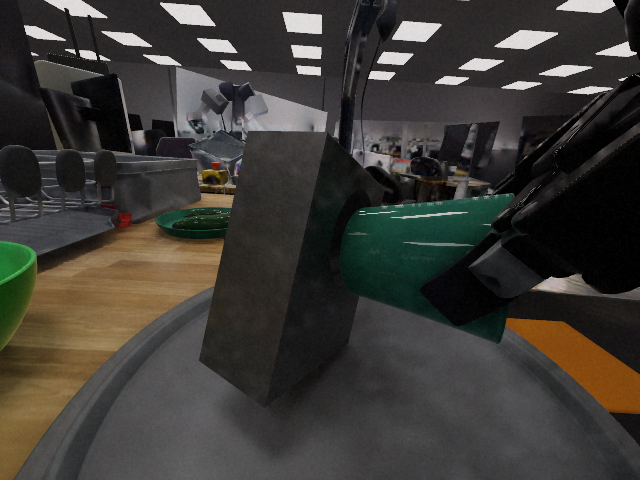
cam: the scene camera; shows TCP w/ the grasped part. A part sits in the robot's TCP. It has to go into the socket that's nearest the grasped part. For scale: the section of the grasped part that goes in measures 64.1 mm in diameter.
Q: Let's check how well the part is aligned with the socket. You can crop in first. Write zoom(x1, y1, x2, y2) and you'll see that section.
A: zoom(280, 120, 490, 330)
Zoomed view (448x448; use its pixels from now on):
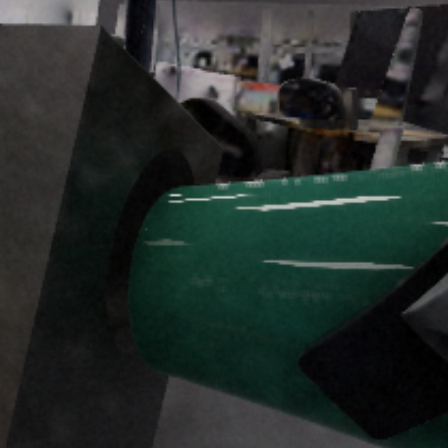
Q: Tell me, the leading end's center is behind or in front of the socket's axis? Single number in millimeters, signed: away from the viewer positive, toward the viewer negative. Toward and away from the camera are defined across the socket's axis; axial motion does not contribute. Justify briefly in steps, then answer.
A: Leading end at (165, 276), socket at (156, 253)
Gap along the axis ≈ 3.5 mm
Pushed straight in, it lands at (155, 273)
Its miss has a component of 3.9 px away from the viewer
Scale that way ≈ 1.12 px/mm
Offset = 3.9 / 1.12 = 3.5 mm
Answer: 3.5
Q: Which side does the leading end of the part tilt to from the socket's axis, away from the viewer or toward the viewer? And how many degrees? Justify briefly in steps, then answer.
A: If it were straight, the part would be seen about 70° from end-on
It's seen about 66° from end-on
Its back end leans 70 - 66 = 4° toward the viewer, so its leading end points away from the viewer
Answer: Away, 4°
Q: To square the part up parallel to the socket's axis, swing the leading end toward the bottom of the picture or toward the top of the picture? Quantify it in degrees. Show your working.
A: Leading end at (165, 276)
50 mm back along its center line: (334, 299)
If it were straight, that would be at (332, 318)
The difference has a component of 19.6 px toward the top of the picture
At about 3.64 px/mm, that's 19.6 / 3.64 = 5.4 mm
Its back end leans asin(5.4 / 50) = 6° that way, so its leading end points toward the bottom of the picture
Answer: Up, 6°
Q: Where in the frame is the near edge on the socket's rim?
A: (113, 240)
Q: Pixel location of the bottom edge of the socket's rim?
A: (132, 352)
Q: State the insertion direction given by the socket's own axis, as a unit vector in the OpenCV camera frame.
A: [-0.85, -0.22, 0.48]
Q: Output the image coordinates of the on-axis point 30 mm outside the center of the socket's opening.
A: (250, 275)
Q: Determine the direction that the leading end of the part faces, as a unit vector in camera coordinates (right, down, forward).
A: [-0.84, -0.10, 0.54]
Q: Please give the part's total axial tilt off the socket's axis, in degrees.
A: 8°
